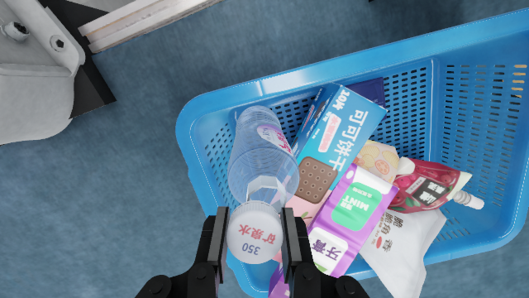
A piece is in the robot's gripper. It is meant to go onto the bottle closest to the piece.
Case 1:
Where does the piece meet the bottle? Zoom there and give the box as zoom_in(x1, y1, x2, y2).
zoom_in(200, 160, 300, 260)
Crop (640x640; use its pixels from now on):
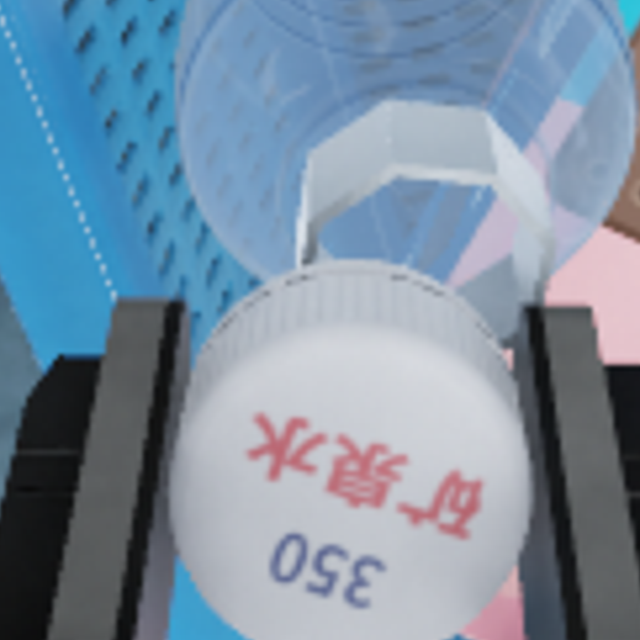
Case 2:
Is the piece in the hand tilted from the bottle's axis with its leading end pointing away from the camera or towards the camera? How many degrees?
Away, 15°
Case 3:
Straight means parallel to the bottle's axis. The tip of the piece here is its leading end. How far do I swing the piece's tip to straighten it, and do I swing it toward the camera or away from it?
15°, toward the camera
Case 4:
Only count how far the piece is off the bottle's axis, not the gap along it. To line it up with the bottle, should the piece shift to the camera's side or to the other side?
the camera's side
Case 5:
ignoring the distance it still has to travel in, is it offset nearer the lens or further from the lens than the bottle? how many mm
further from the lens, 9.9 mm
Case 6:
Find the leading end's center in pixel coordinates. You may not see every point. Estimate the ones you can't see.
(351, 418)
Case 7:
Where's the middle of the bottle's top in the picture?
(425, 277)
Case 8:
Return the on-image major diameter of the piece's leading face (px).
333 px
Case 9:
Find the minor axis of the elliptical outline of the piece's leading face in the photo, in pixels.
314 px
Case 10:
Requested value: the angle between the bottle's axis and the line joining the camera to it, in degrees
36°
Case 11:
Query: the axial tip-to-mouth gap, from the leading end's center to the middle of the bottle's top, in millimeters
8.7 mm
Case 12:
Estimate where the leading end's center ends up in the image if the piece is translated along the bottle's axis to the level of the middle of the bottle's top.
(350, 361)
